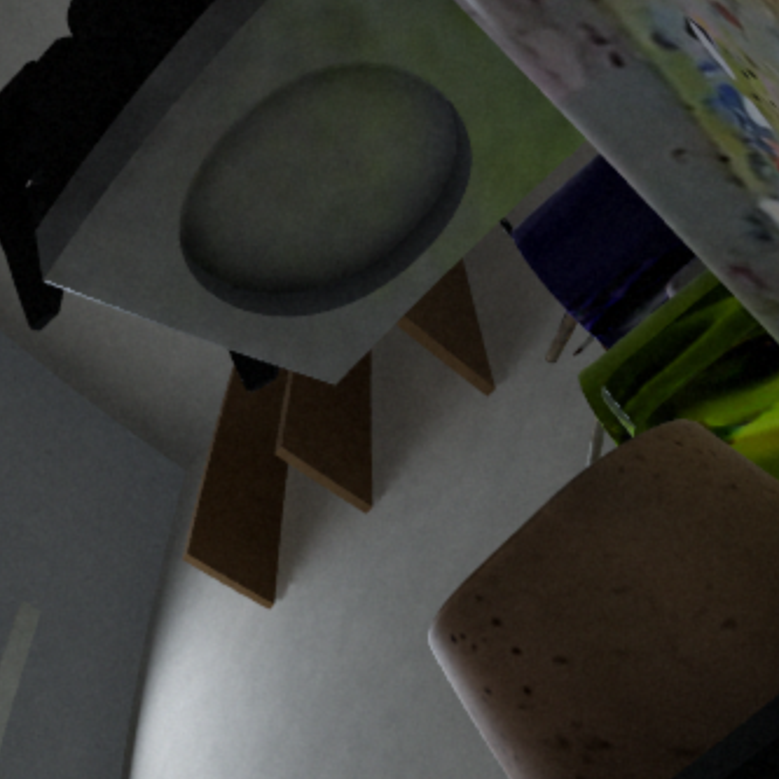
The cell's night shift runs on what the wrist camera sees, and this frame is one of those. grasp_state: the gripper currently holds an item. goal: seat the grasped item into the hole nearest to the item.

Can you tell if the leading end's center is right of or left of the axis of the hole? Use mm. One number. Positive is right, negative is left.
+4.3
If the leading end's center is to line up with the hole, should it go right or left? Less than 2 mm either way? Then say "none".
left
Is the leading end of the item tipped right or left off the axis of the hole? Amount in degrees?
left, 6 degrees
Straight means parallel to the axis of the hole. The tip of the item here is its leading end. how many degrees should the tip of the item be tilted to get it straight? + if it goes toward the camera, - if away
-6°
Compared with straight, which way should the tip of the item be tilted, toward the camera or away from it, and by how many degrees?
Away from the camera, 6°
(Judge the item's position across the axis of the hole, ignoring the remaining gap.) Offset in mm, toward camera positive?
-14.1 mm
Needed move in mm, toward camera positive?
14.1 mm
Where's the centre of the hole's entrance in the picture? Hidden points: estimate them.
(333, 202)
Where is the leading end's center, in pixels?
(565, 532)
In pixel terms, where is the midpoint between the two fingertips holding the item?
(710, 685)
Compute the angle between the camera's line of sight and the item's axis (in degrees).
79 degrees
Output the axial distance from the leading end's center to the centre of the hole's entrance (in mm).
107.0 mm
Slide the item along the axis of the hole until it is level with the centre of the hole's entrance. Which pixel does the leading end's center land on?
(363, 224)
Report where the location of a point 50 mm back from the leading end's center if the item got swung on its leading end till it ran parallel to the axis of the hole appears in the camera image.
(703, 714)
